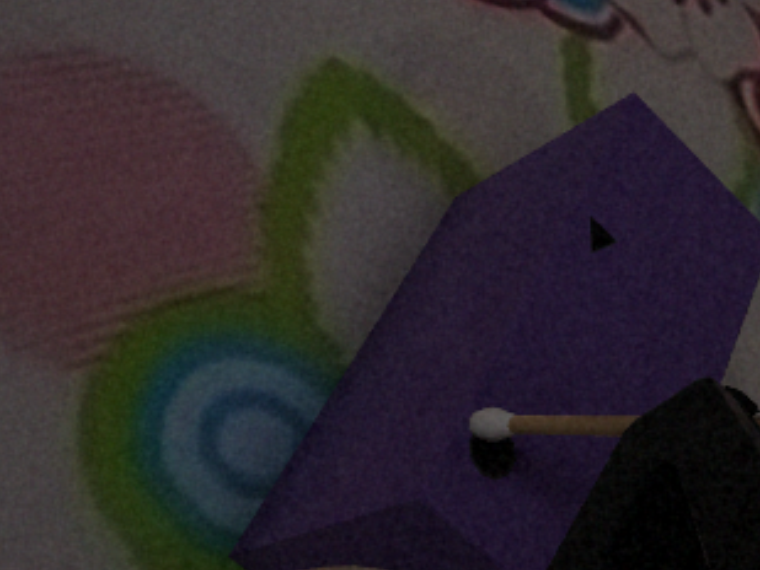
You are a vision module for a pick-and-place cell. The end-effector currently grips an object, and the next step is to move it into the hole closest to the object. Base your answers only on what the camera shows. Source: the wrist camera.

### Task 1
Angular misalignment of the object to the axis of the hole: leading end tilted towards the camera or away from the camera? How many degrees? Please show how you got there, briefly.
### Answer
Leading end at [475, 424]
30 mm back along its center line: [615, 426]
If it were straight, that would be at [633, 366]
The difference has a component of 31.0 px towards the camera
At about 6.49 px/mm, that's 31.0 / 6.49 = 4.8 mm
Its rear end leans asin(4.8 / 30) = 9° that way, so its leading end points away from the camera
Answer: 9° away
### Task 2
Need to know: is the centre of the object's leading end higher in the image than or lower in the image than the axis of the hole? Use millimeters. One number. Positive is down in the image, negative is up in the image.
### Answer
-4.0
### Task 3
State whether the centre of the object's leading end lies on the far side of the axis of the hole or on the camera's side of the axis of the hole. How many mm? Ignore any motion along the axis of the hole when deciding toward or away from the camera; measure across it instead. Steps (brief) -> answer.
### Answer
Leading end at [475, 424], hole at [492, 451]
Gap along the axis ≈ 4.9 mm
Pushed straight in, it lands at [453, 432]
Its miss has a component of 31.9 px towards the camera
Scale that way ≈ 6.08 px/mm
Offset = 31.9 / 6.08 = 5.2 mm
Answer: 5.2 mm to the camera's side
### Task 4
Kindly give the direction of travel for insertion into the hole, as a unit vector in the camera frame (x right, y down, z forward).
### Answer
[-0.63, 0.36, 0.69]
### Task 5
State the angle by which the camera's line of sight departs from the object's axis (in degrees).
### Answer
30
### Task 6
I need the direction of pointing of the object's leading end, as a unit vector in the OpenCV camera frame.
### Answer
[-0.56, 0.16, 0.81]
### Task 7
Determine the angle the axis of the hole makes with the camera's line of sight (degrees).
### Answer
38
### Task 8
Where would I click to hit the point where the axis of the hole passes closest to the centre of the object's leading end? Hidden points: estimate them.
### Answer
[515, 443]
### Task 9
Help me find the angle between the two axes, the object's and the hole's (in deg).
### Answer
14
